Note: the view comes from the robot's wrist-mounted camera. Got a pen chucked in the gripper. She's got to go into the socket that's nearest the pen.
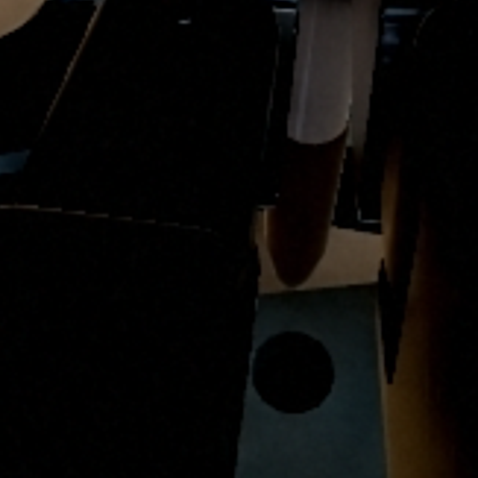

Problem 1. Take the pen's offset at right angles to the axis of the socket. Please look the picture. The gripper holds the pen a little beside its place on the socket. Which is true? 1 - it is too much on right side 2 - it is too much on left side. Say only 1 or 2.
2
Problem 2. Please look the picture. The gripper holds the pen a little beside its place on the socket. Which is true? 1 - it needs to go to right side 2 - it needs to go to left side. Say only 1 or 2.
1
